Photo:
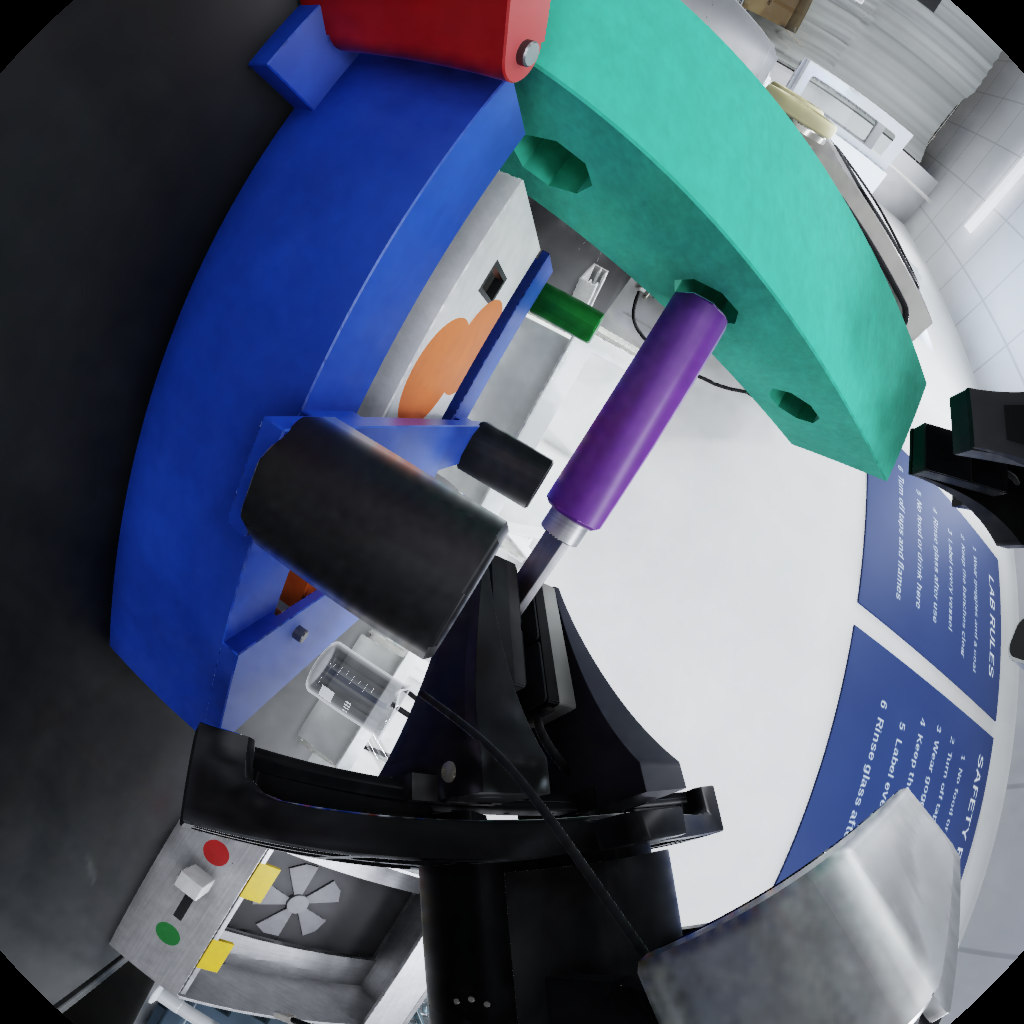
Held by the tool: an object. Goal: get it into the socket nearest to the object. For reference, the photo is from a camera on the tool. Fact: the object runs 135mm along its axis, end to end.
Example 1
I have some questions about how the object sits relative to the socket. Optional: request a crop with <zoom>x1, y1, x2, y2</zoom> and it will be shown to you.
<zoom>580, 200, 850, 470</zoom>
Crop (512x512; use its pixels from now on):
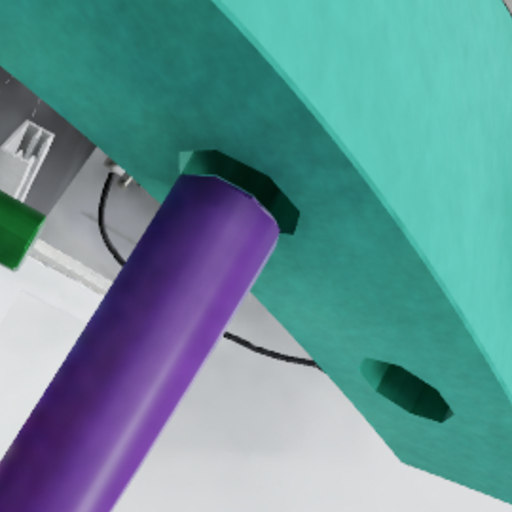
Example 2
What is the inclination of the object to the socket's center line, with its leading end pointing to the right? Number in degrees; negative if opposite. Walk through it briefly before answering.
Leading end at (233, 204)
50 mm back along its center line: (73, 460)
If it were straight, that would be at (82, 465)
The difference has a component of 10.5 px to the left
At about 6.49 px/mm, that's 10.5 / 6.49 = 1.6 mm
Its tail end leans asin(1.6 / 50) = 2° that way, so its leading end points to the right
So: 2
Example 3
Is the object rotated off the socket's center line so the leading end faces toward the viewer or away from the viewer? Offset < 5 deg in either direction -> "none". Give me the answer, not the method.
none
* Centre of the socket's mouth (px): (238, 192)
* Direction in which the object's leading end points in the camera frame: [0.52, -0.83, -0.21]
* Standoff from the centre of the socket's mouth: 2.4 mm
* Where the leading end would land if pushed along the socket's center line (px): (239, 192)
